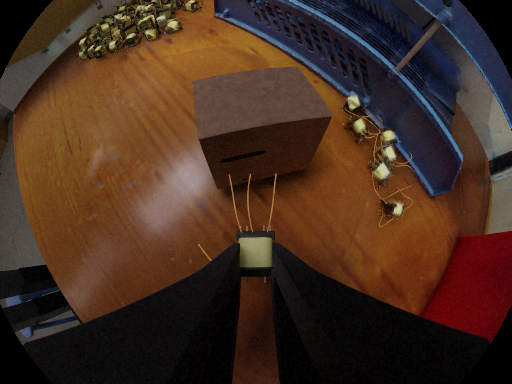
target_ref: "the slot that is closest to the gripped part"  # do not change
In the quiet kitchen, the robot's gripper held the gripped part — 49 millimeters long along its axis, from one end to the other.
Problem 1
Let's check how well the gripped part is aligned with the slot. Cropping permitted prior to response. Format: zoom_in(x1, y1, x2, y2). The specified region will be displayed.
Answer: zoom_in(170, 90, 360, 280)
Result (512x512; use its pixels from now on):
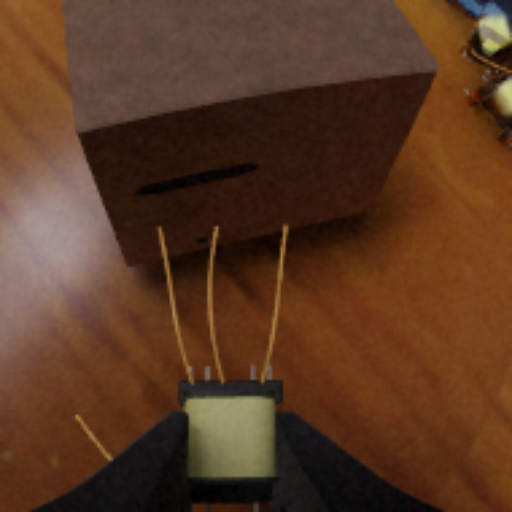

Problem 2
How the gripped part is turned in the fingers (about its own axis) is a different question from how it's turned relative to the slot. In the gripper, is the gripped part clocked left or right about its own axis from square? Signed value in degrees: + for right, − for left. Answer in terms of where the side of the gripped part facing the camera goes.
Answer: -2

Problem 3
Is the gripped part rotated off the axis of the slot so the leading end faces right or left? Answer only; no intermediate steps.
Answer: right

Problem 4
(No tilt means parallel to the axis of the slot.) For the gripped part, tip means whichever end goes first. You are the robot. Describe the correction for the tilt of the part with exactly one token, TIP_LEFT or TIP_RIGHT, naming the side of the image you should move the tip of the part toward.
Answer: TIP_LEFT
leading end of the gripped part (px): [222, 226]
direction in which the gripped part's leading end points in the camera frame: [-0.01, -0.93, 0.37]
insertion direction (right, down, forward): [-0.26, -0.89, 0.38]
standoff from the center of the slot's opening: 10.7 mm
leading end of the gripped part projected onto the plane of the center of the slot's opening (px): [207, 176]
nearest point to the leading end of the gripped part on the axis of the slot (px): [211, 228]
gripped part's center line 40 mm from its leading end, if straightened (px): [291, 455]
